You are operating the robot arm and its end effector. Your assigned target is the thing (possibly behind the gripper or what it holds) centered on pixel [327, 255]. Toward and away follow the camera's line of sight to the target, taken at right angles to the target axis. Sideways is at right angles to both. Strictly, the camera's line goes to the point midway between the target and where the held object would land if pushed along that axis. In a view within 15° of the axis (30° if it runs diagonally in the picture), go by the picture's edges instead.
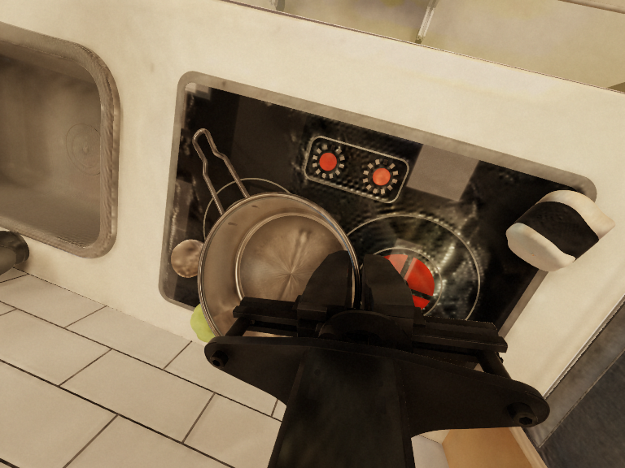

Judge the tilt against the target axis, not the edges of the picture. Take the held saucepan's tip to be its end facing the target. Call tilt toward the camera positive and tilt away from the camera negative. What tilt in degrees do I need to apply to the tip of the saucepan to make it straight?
+11°
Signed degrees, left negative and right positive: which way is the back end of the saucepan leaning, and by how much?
-11°
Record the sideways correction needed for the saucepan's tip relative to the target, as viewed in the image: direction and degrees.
Left, 11°
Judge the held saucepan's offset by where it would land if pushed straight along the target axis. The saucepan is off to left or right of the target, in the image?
Left
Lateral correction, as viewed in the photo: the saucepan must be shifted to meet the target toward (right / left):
Right
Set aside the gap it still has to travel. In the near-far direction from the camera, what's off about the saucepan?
It's too far from the camera.
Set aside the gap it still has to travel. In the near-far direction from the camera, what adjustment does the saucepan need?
Move it nearer the camera.
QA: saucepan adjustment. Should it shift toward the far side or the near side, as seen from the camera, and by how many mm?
Near side, 15.1 mm
